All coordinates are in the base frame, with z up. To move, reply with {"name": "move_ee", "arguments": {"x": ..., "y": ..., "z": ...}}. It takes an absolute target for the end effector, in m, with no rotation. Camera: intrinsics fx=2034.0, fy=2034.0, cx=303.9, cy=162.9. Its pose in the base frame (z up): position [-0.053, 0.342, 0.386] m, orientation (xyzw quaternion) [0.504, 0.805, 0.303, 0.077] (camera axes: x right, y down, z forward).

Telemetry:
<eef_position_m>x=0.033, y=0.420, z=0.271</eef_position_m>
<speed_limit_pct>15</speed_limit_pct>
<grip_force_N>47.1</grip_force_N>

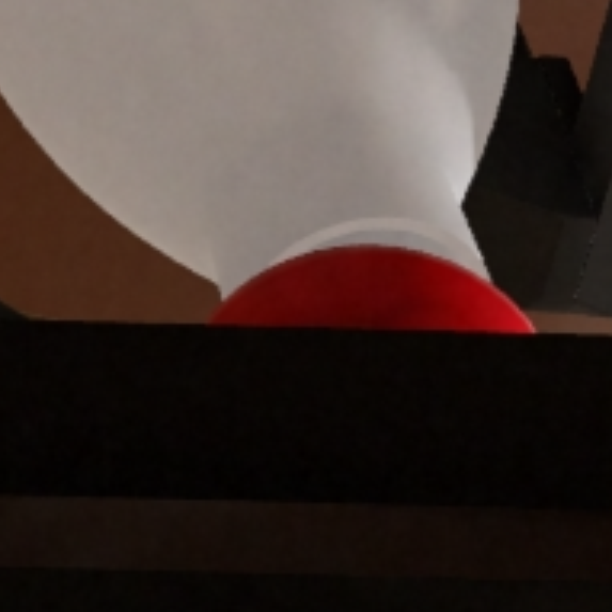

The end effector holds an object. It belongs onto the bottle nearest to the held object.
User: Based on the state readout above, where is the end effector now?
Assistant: x=0.033, y=0.420, z=0.271
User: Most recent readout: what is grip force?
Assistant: 47.1 N
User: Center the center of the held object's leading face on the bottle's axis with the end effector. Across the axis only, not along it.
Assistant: {"name": "move_ee", "arguments": {"x": 0.038, "y": 0.428, "z": 0.271}}
